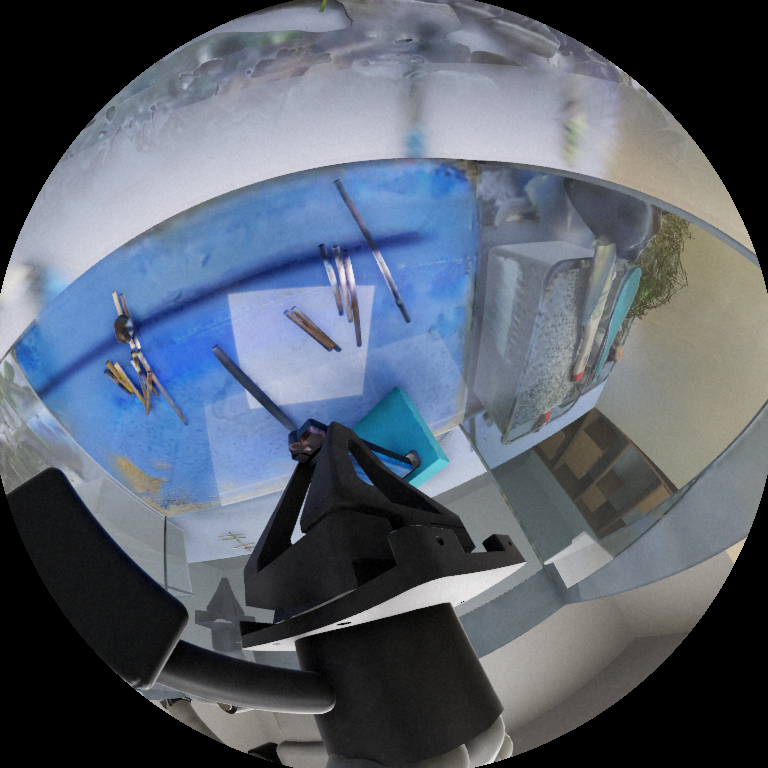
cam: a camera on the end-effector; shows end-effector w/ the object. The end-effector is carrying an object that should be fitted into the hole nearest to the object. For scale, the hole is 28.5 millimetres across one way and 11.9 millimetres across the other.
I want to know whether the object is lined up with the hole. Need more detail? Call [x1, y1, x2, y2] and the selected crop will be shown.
[270, 410, 460, 600]
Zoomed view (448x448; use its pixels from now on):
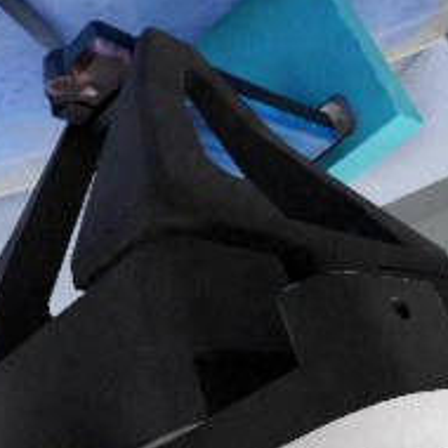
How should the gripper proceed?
Swing the object's rear end 3 degrees towards the camera, pivoting on its leading end. Shift the object 3.4 mm up in the image. Then slide it straight in.
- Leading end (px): (305, 151)
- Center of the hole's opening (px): (308, 140)
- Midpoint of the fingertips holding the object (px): (131, 79)
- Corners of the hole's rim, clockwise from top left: (269, 151), (335, 97), (351, 128), (282, 182)
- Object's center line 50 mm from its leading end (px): (178, 108)
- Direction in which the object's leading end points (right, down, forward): [0.67, 0.43, 0.61]
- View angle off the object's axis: 41 degrees
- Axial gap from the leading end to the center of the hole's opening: 0.8 mm
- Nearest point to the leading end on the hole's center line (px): (307, 140)
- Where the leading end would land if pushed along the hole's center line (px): (306, 151)
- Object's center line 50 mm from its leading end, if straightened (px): (182, 115)
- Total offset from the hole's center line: 3.4 mm
